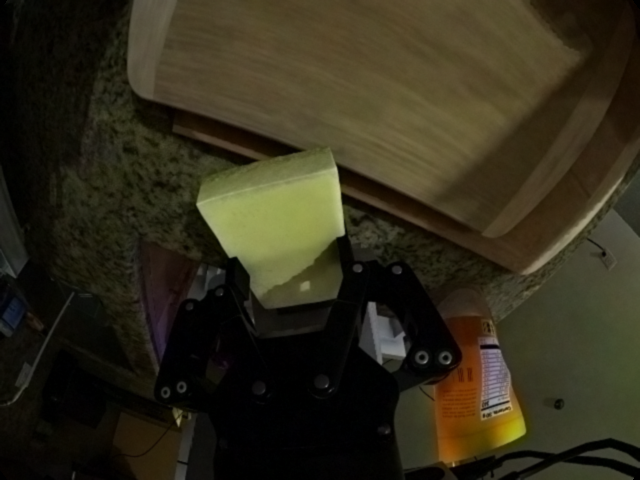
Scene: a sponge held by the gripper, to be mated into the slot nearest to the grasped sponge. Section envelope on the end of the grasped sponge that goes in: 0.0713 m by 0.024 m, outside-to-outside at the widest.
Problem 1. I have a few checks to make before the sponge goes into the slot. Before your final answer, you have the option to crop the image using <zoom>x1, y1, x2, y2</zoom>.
<zoom>160, 130, 430, 400</zoom>
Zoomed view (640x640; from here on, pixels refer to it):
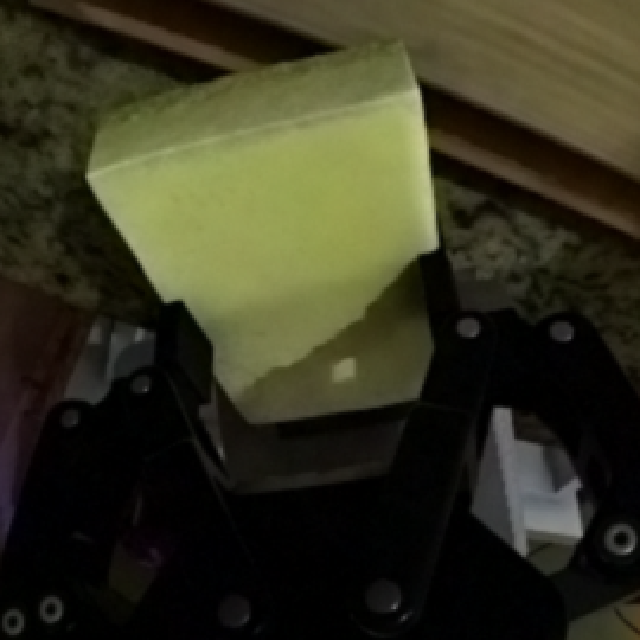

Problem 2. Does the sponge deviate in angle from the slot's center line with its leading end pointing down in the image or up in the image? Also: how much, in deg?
25.1° down

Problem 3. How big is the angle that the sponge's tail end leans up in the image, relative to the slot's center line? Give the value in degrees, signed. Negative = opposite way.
25.1

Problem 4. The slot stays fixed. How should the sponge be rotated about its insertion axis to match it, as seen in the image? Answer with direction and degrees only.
clockwise 3.0 degrees

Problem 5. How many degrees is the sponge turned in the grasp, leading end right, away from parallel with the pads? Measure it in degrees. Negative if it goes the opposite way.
0.4

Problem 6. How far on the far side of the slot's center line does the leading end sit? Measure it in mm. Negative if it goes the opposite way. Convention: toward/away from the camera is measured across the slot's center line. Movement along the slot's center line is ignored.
-4.6

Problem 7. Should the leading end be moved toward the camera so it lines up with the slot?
no

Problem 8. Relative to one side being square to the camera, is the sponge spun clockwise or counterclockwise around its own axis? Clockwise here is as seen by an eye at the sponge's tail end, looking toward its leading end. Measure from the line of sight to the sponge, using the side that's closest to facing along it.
clockwise

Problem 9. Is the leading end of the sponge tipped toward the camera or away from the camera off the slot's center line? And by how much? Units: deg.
0.9° away

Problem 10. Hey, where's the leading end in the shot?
(350, 383)

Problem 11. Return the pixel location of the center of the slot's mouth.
(345, 394)

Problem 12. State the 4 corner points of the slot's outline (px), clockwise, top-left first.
(250, 377), (438, 336), (452, 410), (259, 444)

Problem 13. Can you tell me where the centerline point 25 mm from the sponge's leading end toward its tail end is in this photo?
(333, 343)

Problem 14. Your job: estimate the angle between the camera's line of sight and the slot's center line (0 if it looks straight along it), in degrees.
19.7

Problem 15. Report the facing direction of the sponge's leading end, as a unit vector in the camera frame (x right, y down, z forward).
[0.16, 0.64, 0.76]

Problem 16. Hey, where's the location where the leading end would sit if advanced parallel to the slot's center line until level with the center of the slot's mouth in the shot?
(360, 385)
